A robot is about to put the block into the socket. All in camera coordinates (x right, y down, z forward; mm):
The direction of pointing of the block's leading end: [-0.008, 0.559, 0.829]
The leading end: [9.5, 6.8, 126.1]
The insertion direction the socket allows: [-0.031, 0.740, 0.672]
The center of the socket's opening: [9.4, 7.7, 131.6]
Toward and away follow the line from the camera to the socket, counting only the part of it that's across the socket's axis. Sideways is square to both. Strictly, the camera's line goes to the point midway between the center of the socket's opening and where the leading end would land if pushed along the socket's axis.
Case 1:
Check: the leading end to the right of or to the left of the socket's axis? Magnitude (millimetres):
0 mm
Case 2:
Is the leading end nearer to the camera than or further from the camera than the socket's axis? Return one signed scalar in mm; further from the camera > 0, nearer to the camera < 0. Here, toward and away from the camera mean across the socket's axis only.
-3
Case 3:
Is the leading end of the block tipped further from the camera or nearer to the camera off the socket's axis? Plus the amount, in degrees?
Further, 14 degrees
